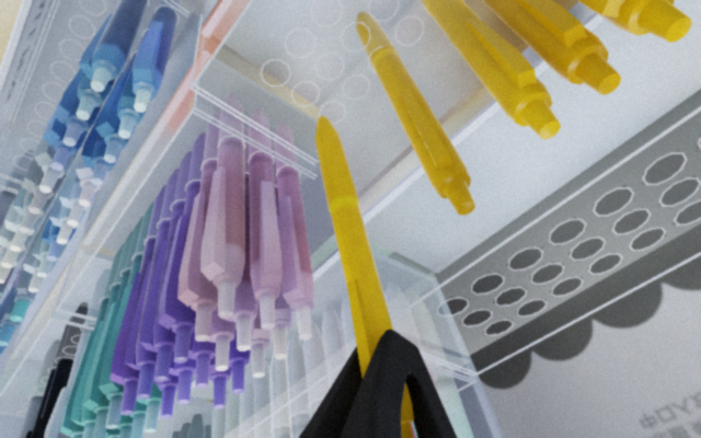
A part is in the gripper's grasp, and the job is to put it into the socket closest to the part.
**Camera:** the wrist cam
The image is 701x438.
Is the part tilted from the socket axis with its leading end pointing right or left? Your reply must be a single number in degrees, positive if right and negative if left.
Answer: -1
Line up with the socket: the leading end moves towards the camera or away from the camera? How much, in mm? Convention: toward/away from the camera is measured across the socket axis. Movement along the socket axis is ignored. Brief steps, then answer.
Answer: Leading end at [322, 117], socket at [332, 112]
Gap along the axis ≈ 4.2 mm
Pushed straight in, it lands at [320, 112]
Its miss has a component of 3.1 px towards the camera
Scale that way ≈ 1.84 px/mm
Offset = 3.1 / 1.84 = 1.7 mm
So: Away, 1.7 mm
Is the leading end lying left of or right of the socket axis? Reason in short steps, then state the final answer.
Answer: Leading end at [322, 117], socket at [332, 112]
Gap along the axis ≈ 4.2 mm
Pushed straight in, it lands at [320, 112]
Its miss has a component of 10.8 px left
Scale that way ≈ 2.13 px/mm
Offset = 10.8 / 2.13 = 5.1 mm
So: Left
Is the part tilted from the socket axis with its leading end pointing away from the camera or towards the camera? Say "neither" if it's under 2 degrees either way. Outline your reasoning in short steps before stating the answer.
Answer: If it were straight, the part would be seen about 33° from end-on
It's seen about 44° from end-on
Its back end leans 44 - 33 = 11° away from the camera, so its leading end points towards the camera
So: Towards
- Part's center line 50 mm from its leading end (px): [343, 203]
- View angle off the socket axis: 33 degrees
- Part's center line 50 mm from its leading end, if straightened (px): [338, 189]
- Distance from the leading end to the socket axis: 5.3 mm
